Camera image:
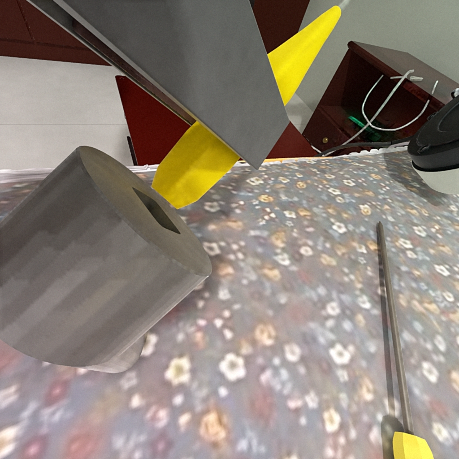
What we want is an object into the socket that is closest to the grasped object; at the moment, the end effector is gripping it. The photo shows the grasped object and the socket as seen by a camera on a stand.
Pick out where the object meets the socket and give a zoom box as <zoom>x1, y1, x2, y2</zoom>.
<zoom>90, 80, 250, 240</zoom>
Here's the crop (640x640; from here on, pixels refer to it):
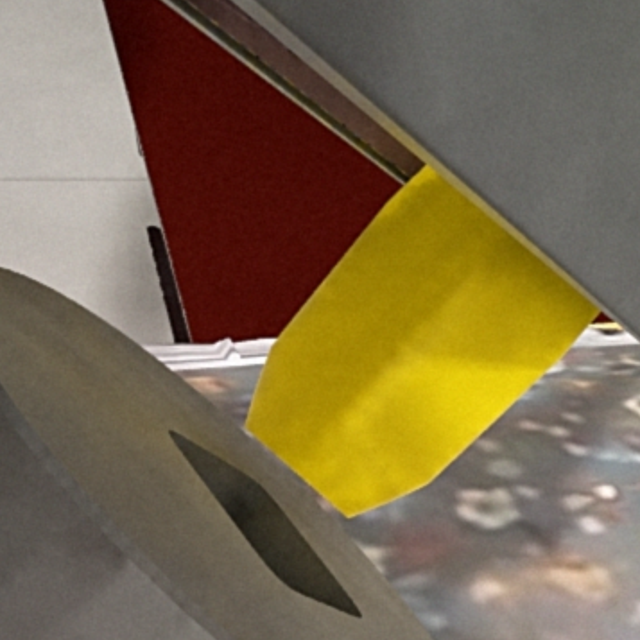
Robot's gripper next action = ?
Tilt the object's rear end 4 degrees toward the bottom of the picture and 9 degrees nearer to the camera, pivoting on its leading end. Turn it 19 degrees anticlockwise, as seen from its rear end. Move the object 1.9 mm toward the bottom of the picture and 0.9 mm nearer to the camera. Then push it straight in.
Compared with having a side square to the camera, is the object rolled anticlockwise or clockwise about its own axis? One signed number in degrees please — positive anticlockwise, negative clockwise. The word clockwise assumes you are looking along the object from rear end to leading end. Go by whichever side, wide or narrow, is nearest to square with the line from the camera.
35
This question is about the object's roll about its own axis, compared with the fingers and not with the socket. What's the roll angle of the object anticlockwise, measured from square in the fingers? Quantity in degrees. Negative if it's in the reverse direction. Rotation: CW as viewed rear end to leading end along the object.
-16
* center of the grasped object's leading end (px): (296,472)
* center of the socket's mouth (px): (270,527)
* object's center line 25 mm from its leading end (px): (481,274)
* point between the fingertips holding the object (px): (606,191)
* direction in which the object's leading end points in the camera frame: [-0.66, 0.75, -0.09]
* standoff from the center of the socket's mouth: 5.0 mm
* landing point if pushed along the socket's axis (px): (255,510)
